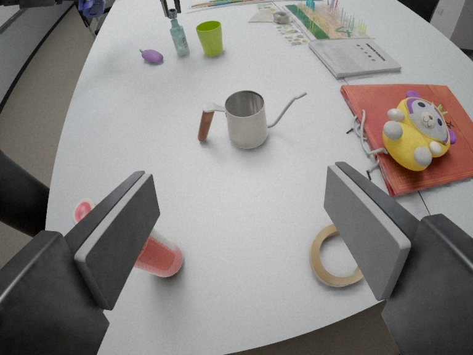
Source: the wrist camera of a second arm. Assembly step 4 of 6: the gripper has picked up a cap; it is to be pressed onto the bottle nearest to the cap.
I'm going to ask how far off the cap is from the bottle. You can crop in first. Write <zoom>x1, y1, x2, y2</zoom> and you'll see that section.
<zoom>130, 0, 230, 100</zoom>
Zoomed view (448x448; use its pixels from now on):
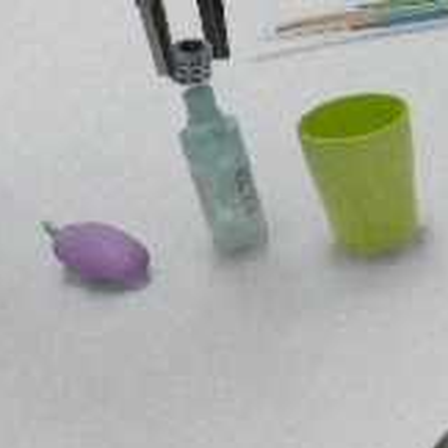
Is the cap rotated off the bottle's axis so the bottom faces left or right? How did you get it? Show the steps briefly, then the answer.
Bottom at (190,75)
20 mm back along its center line: (191,50)
If it were straight, that would be at (183,49)
The difference has a component of 7.7 px right
At about 1.61 px/mm, that's 7.7 / 1.61 = 4.8 mm
Its top leans asin(4.8 / 20) = 14° that way, so its bottom points left
So: left
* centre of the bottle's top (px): (196,90)
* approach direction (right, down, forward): [0.11, 0.48, 0.87]
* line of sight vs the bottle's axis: 69°
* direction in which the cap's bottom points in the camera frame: [-0.19, 0.35, 0.92]
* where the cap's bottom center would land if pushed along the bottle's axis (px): (195,91)
